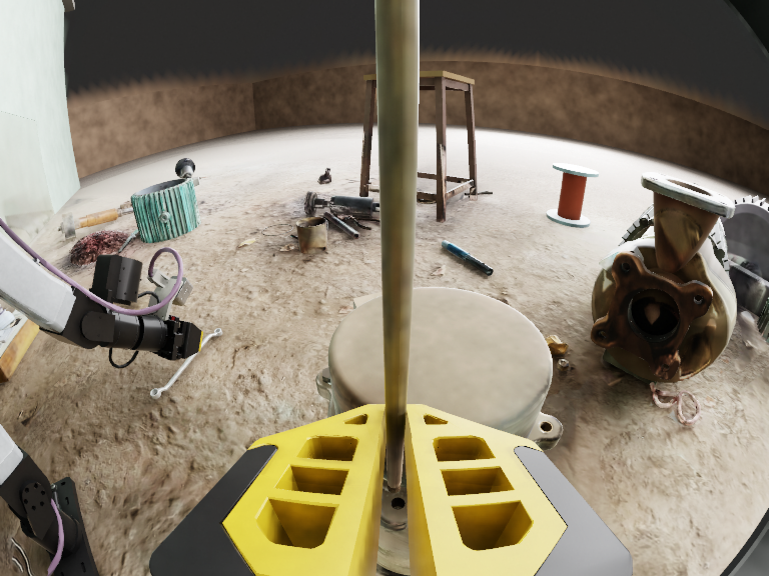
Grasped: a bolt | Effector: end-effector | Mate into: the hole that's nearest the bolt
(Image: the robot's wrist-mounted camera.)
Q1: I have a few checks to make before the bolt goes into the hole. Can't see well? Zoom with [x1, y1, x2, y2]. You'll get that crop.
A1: [340, 430, 450, 540]
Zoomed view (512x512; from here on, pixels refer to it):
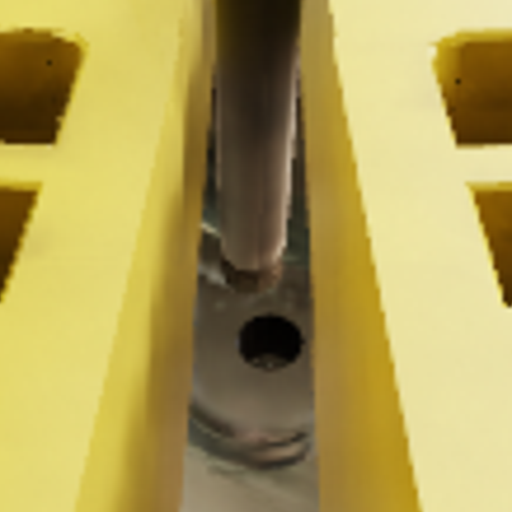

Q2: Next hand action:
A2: Tilt the bolt's tail end 8 deg further from the camera, pivoting on its bottom. Shift the bolt 1.7 mm to the right and 3.7 mm nearer to the camera. Then guide it straight in.

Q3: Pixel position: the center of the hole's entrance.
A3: [269, 342]

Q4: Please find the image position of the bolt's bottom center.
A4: [251, 269]

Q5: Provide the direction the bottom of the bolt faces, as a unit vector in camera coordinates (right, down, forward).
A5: [0.02, 0.78, 0.62]

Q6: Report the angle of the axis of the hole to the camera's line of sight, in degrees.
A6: 24

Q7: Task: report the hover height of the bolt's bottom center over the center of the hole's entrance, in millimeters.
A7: 8.2

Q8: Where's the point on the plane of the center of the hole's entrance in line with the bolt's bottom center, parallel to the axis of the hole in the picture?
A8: [251, 307]

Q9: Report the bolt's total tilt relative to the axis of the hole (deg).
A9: 8
